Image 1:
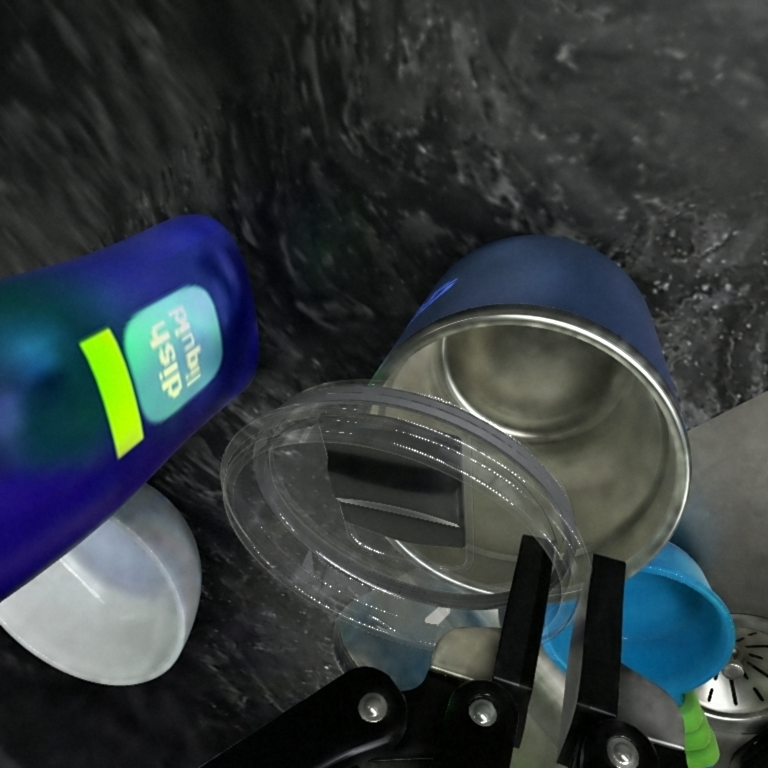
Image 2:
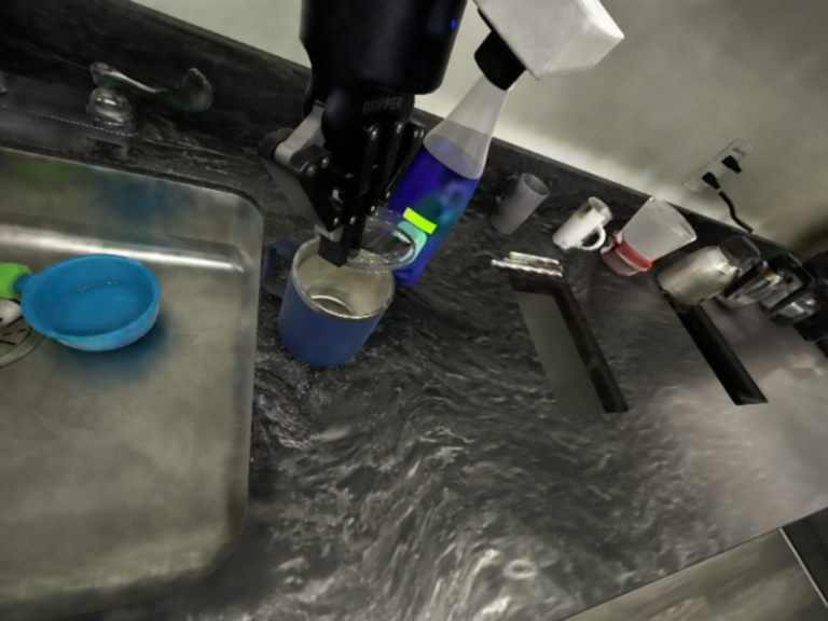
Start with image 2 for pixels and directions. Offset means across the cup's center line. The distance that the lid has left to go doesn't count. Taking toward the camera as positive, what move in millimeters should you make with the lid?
22.1 mm

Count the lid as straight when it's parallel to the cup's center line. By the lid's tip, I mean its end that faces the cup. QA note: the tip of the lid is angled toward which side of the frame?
Right

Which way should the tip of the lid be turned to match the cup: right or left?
Left

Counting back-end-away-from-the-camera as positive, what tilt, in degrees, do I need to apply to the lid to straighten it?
-11 degrees

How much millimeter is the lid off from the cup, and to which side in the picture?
6.7 mm to the right
